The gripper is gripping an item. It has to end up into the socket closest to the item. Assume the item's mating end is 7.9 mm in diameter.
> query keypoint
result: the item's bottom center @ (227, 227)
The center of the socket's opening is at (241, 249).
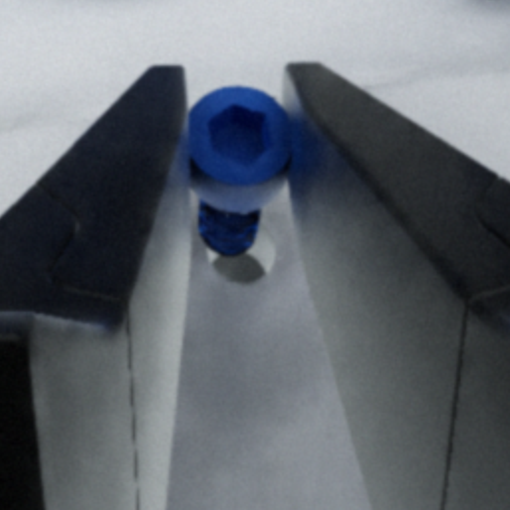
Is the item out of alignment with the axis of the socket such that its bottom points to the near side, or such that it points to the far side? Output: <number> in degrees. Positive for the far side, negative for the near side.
-1
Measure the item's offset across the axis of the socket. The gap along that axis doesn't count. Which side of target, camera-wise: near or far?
Far.
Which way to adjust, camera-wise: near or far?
Near.
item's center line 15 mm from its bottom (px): (233, 181)
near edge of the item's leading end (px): (223, 256)
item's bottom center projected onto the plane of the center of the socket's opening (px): (227, 232)
